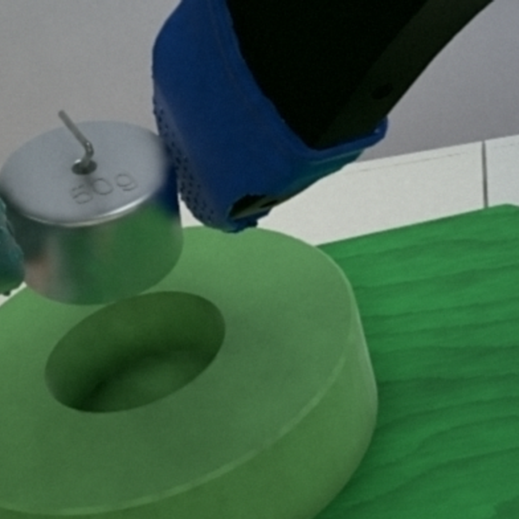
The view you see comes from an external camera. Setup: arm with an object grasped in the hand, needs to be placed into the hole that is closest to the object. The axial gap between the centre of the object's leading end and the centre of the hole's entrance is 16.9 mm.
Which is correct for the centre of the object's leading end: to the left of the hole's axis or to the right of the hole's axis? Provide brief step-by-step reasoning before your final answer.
Leading end at (99, 252), hole at (133, 348)
Gap along the axis ≈ 16.9 mm
Pushed straight in, it lands at (135, 342)
Its miss has a component of 4.0 px to the right
Scale that way ≈ 6.53 px/mm
Offset = 4.0 / 6.53 = 0.6 mm
Final answer: Right
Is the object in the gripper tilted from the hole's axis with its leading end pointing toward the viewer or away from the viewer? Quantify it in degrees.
Away, 9 degrees
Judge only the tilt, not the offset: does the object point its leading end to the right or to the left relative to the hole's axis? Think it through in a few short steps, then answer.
Leading end at (99, 252)
20 mm back along its center line: (78, 134)
If it were straight, that would be at (52, 130)
The difference has a component of 22.9 px to the right
At about 7.47 px/mm, that's 22.9 / 7.47 = 3.1 mm
Its top leans asin(3.1 / 20) = 9° that way, so its leading end points to the left
Final answer: Left
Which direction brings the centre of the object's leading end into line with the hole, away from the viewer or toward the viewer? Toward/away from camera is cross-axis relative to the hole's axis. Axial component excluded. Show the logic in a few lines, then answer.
Leading end at (99, 252), hole at (133, 348)
Gap along the axis ≈ 16.9 mm
Pushed straight in, it lands at (135, 342)
Its miss has a component of 5.4 px away from the viewer
Scale that way ≈ 3.64 px/mm
Offset = 5.4 / 3.64 = 1.5 mm
Final answer: Toward
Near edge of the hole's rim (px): (154, 401)
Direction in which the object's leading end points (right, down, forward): [0.12, 0.70, 0.70]
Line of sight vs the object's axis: 52 degrees
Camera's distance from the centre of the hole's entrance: 17.5 cm
